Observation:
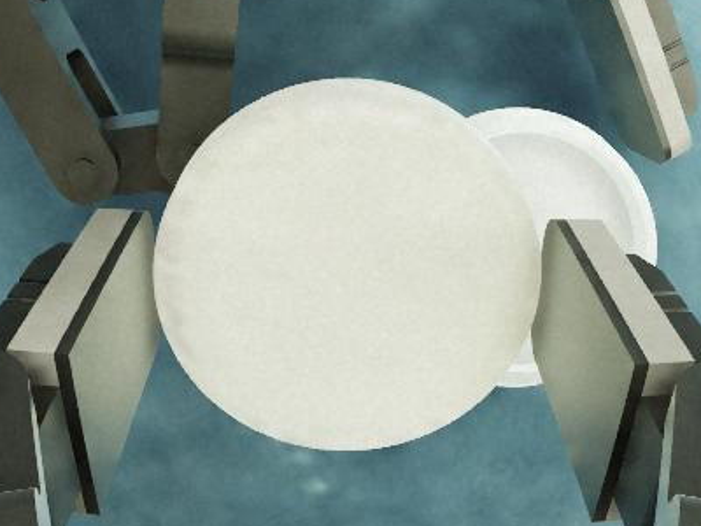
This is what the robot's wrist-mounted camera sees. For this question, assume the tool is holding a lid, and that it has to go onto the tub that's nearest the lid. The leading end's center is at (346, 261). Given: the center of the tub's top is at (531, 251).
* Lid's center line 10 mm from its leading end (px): (348, 289)
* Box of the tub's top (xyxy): [397, 117, 655, 382]
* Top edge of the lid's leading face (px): (348, 77)
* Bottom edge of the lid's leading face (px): (345, 417)
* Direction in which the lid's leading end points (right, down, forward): [-0.01, -0.24, 0.97]
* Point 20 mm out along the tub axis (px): (560, 258)
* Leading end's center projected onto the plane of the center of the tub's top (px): (348, 258)
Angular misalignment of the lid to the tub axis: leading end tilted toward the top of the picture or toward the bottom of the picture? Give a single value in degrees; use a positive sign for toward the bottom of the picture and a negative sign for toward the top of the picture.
-18.6
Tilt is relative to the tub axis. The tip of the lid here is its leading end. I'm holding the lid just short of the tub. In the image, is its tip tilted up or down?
Up
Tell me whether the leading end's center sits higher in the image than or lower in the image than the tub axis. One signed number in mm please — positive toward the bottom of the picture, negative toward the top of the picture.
0.8
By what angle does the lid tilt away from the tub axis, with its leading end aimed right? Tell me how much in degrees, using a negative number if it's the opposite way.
-2.4
